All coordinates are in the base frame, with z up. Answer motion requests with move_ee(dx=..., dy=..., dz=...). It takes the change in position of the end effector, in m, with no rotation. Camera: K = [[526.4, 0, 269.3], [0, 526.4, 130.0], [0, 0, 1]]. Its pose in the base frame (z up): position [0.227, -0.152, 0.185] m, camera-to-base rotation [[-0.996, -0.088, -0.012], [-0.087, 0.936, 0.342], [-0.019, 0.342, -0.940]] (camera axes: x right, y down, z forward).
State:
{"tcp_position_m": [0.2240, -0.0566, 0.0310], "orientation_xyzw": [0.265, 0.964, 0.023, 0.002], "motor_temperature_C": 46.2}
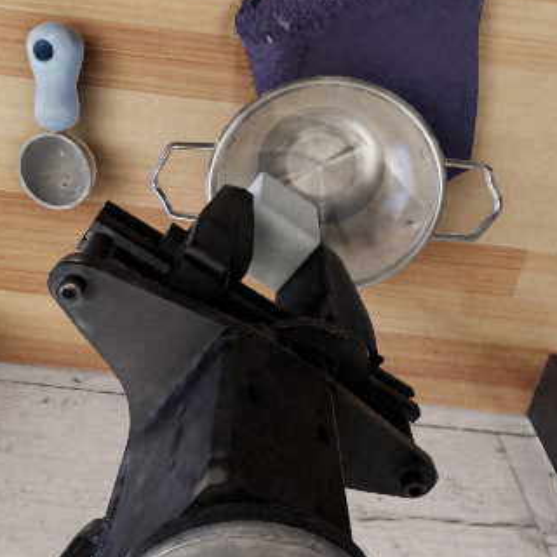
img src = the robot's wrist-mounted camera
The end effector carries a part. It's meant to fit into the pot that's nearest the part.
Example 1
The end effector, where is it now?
[0.2240, -0.0566, 0.0310]
